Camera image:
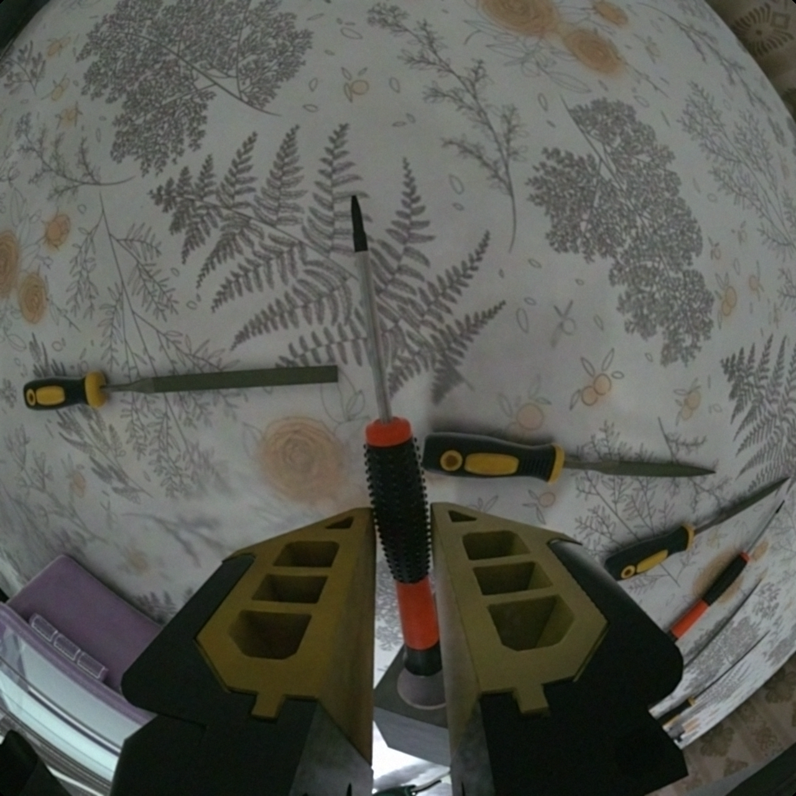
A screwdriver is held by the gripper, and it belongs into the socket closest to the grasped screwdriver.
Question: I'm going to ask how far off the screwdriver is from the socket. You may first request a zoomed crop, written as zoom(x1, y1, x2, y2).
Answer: zoom(320, 540, 530, 750)
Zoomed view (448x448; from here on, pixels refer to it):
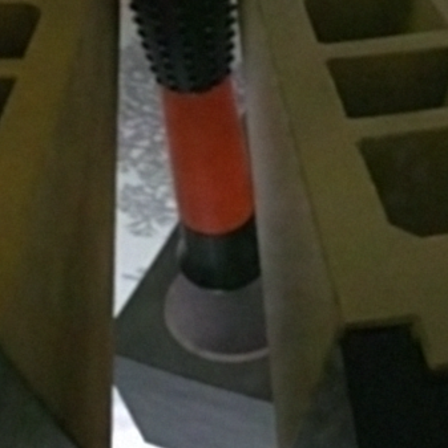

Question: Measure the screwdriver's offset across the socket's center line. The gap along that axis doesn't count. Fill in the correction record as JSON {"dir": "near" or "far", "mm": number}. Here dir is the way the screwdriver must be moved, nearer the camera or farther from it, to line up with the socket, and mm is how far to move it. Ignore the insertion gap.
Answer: {"dir": "near", "mm": 8.5}

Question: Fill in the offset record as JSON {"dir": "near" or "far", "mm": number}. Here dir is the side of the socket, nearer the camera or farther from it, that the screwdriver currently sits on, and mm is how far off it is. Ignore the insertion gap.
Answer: {"dir": "far", "mm": 8.5}

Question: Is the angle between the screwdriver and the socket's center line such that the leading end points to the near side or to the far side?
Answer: Far side

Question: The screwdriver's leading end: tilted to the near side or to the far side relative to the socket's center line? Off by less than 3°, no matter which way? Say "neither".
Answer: Far side
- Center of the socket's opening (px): (237,302)
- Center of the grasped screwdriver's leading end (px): (224,258)
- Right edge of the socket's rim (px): (302,287)
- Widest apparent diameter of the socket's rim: 133 px
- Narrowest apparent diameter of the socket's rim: 101 px
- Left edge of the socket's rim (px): (171,314)
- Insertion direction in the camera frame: [0.17, 0.95, 0.25]
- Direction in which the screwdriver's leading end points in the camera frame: [0.13, 0.94, 0.31]
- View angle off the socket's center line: 33°
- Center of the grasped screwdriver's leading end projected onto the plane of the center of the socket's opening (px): (226,265)
